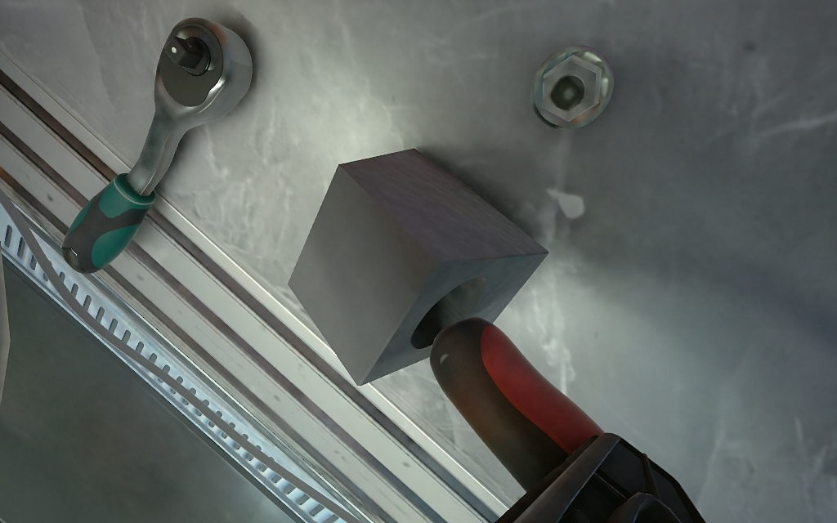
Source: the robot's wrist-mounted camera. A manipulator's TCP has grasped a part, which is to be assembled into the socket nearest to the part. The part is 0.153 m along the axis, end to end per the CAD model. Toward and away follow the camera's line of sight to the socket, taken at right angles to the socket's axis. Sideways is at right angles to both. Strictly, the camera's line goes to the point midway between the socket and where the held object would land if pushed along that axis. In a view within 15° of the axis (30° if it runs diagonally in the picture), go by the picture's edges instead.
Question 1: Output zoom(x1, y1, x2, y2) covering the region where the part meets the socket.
zoom(300, 210, 590, 500)
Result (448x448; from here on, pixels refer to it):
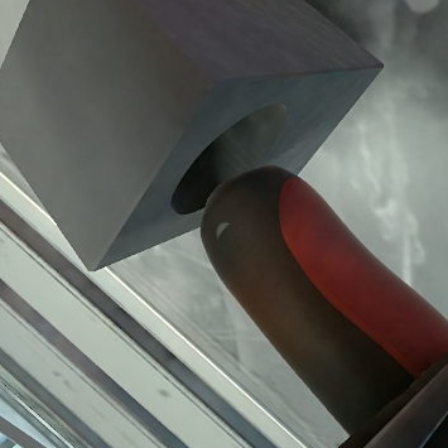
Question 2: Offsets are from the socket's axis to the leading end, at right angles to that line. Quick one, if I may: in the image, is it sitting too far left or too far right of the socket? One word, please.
left
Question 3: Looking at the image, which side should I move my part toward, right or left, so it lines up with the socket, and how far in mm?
Right, 4 mm
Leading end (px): [225, 188]
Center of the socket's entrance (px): [231, 161]
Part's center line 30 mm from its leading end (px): [369, 346]
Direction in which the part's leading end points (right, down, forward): [-0.63, -0.65, 0.43]
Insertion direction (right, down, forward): [-0.62, -0.64, 0.46]
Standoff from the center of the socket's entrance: 3 mm
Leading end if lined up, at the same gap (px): [242, 172]
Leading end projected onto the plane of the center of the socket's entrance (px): [215, 176]
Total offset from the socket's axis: 4 mm
